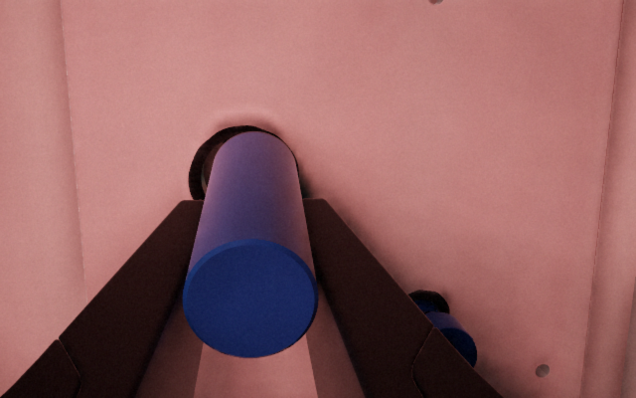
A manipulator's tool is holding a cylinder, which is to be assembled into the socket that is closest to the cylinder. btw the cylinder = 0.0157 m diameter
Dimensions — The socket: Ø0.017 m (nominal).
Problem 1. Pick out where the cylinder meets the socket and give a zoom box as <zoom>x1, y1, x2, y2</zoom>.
<zoom>110, 80, 370, 340</zoom>
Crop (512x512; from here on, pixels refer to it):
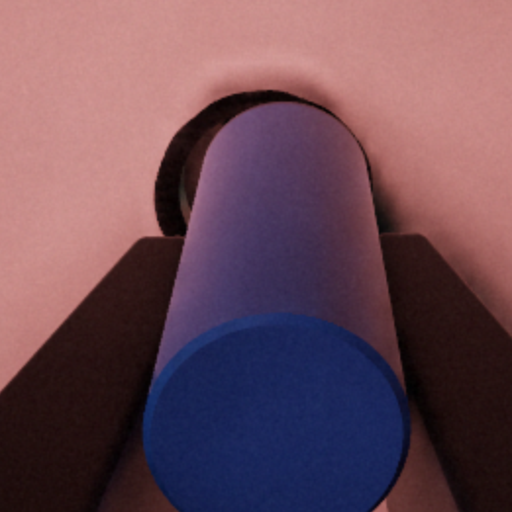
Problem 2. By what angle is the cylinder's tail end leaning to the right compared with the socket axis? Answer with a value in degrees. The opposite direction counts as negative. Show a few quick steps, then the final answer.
Leading end at x=285, y=180
30 mm back along its center line: x=281, y=306
If it were straight, that would be at x=291, y=258
The difference has a component of 10.6 px to the left
At about 13.84 px/mm, that's 10.6 / 13.84 = 0.8 mm
Its tail end leans asin(0.8 / 30) = 2° that way, so its leading end points to the right
=> -2
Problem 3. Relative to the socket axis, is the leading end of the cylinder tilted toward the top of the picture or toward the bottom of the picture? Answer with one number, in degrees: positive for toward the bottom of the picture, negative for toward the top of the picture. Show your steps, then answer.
Leading end at x=285, y=180
30 mm back along its center line: x=281, y=306
If it were straight, that would be at x=291, y=258
The difference has a component of 48.2 px toward the bottom of the picture
At about 13.22 px/mm, that's 48.2 / 13.22 = 3.6 mm
Its tail end leans asin(3.6 / 30) = 7° that way, so its leading end points toward the top of the picture
=> -7
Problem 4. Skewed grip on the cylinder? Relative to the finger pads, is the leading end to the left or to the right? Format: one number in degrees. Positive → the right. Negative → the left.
0
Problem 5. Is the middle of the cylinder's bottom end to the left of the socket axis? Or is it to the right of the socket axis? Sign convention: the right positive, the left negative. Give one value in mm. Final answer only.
2.1
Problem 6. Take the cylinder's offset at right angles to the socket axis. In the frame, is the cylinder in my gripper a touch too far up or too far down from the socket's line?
up
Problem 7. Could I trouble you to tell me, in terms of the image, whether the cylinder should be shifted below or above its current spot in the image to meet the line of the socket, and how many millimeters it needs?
Below, 3.0 mm
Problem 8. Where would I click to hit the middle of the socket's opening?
x=264, y=194
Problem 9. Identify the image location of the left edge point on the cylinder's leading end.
x=201, y=181
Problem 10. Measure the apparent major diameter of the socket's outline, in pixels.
170
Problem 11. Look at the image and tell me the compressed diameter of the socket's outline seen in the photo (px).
163
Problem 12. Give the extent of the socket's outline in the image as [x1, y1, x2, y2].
[178, 112, 348, 275]
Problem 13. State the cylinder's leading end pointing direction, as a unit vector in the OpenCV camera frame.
[-0.08, -0.35, 0.93]
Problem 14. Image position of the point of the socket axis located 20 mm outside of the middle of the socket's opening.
x=263, y=241
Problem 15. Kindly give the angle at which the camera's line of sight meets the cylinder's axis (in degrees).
18
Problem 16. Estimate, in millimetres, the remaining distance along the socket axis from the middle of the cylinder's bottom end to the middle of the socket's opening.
Unclear when looking along the axis: probably 2 to 16 mm. A look from the side would help.
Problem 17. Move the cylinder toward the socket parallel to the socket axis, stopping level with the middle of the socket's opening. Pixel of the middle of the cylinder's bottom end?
x=284, y=165
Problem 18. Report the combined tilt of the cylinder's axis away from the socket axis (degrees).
7
